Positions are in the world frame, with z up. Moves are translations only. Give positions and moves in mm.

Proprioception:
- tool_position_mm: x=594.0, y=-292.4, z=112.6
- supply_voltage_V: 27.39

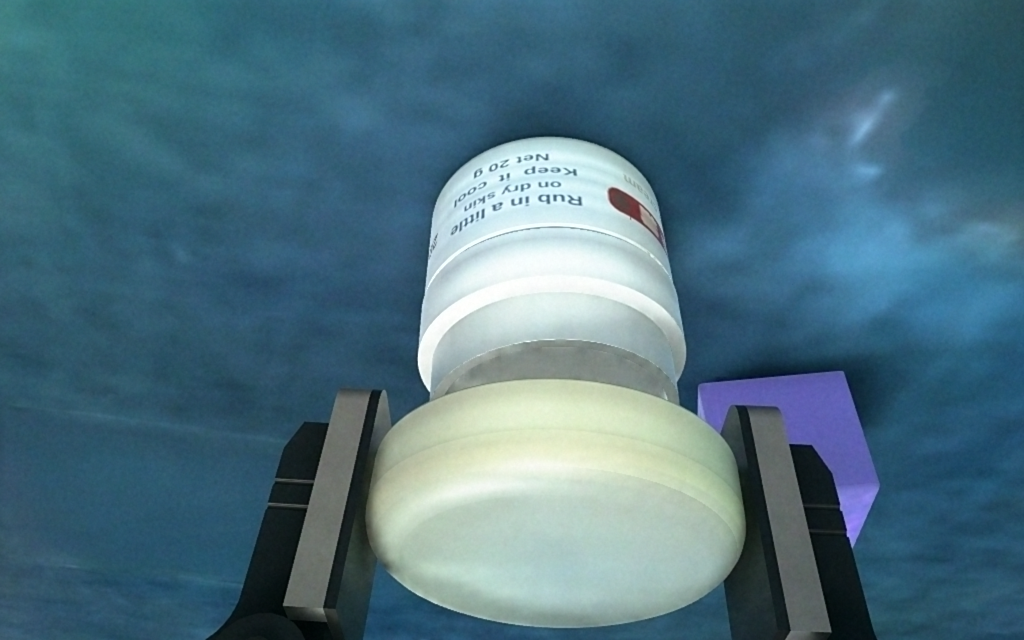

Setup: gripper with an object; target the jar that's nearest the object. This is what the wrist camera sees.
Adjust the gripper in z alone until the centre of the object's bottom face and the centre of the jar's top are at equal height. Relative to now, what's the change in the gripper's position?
x=0.0, y=0.0, z=-18.0
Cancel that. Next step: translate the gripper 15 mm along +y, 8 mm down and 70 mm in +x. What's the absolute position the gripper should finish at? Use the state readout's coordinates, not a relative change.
x=664.0, y=-277.4, z=104.6
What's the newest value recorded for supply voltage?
27.39 V
